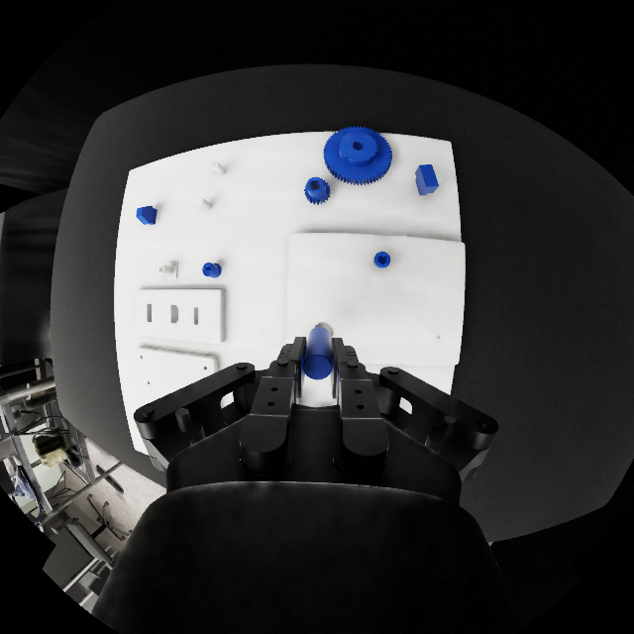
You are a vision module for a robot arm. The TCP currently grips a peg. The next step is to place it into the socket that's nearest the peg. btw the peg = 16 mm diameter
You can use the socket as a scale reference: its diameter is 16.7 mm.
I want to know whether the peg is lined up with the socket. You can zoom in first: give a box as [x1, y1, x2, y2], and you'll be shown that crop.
[270, 280, 370, 380]
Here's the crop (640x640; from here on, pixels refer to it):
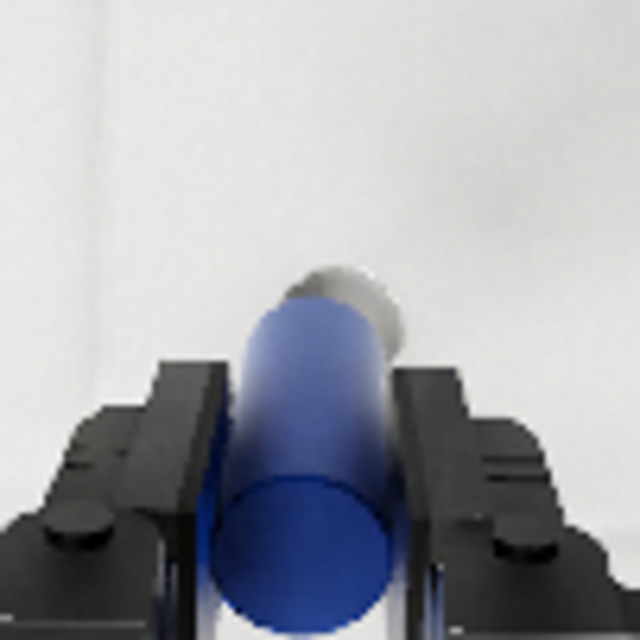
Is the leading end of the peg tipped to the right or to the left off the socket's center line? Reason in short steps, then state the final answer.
Leading end at (313, 362)
30 mm back along its center line: (306, 470)
If it were straight, that would be at (278, 410)
The difference has a component of 27.2 px to the right
At about 10.35 px/mm, that's 27.2 / 10.35 = 2.6 mm
Its tail end leans asin(2.6 / 30) = 5° that way, so its leading end points to the left
Answer: Left
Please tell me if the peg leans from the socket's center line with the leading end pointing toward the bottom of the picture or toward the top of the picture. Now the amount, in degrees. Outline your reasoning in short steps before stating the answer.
Leading end at (313, 362)
30 mm back along its center line: (306, 470)
If it were straight, that would be at (278, 410)
The difference has a component of 60.1 px toward the bottom of the picture
At about 10.18 px/mm, that's 60.1 / 10.18 = 5.9 mm
Its tail end leans asin(5.9 / 30) = 11° that way, so its leading end points toward the top of the picture
Answer: Up, 11°
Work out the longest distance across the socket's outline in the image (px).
133 px
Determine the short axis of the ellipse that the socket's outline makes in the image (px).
130 px
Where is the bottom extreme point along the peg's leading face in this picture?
(313, 427)
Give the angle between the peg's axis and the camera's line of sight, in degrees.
20°
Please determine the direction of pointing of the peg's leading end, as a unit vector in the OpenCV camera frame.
[0.03, -0.27, 0.96]
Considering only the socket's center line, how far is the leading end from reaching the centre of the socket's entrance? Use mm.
Can't tell exactly when looking along the axis: probably 15 to 37 mm. A look from the side would settle it.
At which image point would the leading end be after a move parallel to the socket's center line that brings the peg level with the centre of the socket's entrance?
(333, 334)
